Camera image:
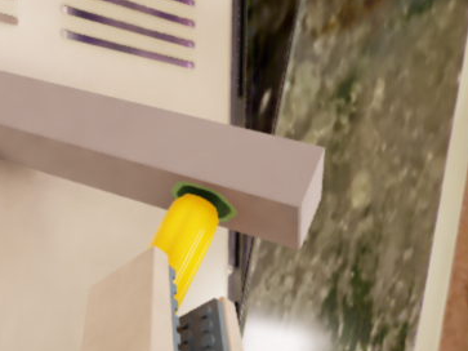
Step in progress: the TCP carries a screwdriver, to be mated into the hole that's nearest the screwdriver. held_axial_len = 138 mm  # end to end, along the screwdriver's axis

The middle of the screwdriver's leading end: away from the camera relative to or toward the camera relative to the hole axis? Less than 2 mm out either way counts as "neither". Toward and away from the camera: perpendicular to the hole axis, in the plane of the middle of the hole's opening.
neither
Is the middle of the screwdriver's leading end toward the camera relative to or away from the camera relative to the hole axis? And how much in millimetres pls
Toward, 0.2 mm
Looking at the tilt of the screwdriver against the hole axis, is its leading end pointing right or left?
Right
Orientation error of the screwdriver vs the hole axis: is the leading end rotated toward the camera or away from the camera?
Toward
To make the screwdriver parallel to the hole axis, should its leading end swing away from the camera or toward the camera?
Away
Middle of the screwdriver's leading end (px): [201, 202]
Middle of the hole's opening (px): [203, 202]
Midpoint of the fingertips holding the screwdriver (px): [163, 307]
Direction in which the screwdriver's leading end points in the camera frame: [0.45, -0.87, 0.19]
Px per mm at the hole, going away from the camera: 1.7
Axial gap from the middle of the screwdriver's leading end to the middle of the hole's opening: 0.4 mm
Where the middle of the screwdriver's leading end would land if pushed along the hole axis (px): [201, 201]
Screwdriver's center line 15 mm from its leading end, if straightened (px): [176, 255]
